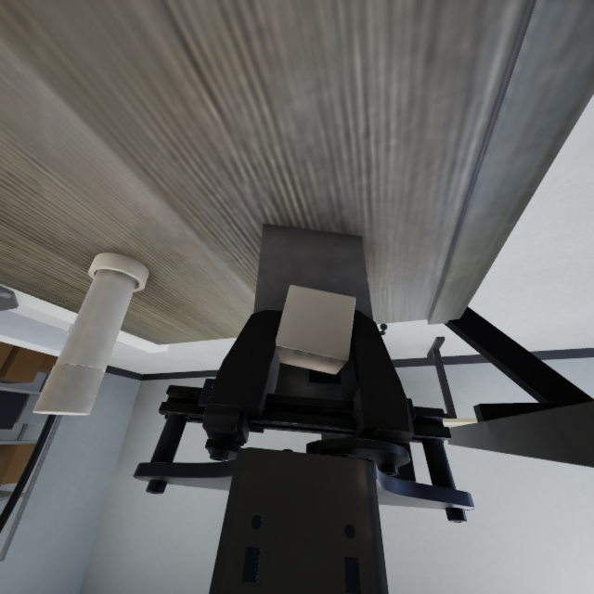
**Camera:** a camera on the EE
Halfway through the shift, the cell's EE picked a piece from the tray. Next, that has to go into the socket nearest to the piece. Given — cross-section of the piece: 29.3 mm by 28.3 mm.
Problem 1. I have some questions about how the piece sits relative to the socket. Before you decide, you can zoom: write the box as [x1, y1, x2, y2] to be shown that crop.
[210, 270, 400, 460]
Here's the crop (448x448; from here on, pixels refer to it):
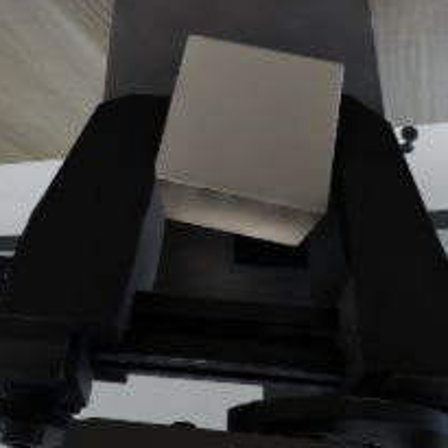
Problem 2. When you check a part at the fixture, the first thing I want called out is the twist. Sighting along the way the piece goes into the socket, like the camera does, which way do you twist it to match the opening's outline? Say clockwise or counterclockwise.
counterclockwise
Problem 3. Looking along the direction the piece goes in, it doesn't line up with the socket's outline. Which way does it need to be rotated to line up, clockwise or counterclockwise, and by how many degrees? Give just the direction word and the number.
counterclockwise 11
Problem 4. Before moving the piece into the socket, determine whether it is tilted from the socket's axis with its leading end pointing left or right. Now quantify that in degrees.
right, 7 degrees
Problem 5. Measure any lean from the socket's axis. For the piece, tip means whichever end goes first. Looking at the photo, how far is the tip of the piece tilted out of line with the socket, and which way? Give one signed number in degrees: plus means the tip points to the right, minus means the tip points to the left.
7°
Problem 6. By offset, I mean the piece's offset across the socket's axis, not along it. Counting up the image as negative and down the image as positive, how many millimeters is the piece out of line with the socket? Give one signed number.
-3.5 mm
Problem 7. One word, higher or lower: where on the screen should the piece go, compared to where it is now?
lower
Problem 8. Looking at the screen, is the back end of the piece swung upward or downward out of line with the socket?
downward
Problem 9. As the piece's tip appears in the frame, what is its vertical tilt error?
Tip tilted up
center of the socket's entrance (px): (302, 197)
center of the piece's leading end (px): (240, 167)
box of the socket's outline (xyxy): [233, 128, 377, 271]
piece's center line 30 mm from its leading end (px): (254, 117)
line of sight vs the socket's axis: 24 degrees
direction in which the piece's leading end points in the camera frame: [-0.03, 0.44, 0.90]
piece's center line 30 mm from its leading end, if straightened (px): (276, 113)
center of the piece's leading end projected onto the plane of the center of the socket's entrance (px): (232, 179)
